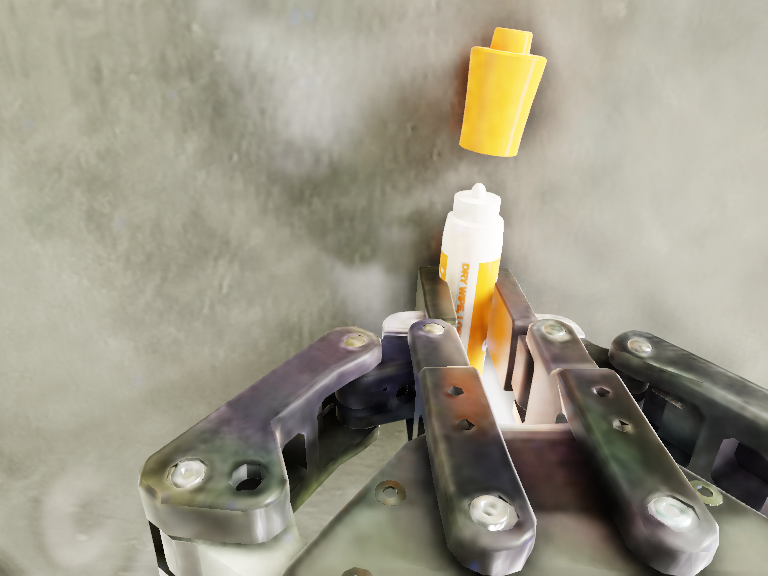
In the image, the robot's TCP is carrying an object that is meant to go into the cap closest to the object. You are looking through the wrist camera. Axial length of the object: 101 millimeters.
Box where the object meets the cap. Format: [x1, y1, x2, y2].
[370, 90, 610, 330]
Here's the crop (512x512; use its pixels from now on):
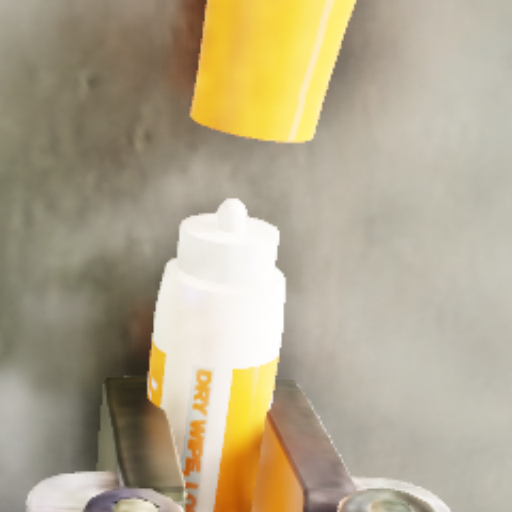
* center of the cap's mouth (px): (251, 125)
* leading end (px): (233, 199)
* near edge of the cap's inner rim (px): (249, 136)
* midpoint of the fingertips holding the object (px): (191, 436)
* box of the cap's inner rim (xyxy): [196, 111, 307, 140]
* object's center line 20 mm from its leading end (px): (215, 342)
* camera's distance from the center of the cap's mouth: 15.0 cm
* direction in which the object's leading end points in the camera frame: [0.04, -0.88, -0.47]
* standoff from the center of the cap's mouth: 9.4 mm
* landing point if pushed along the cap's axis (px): (250, 125)
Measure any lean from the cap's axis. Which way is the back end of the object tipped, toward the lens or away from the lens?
Away from the lens
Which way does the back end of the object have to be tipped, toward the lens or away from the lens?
Toward the lens
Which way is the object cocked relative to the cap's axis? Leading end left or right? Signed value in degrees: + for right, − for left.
-5.0
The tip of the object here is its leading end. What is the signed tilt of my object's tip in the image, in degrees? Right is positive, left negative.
-5.0°
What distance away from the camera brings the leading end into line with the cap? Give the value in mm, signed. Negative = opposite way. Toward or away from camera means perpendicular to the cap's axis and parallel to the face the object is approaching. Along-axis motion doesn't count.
0.4
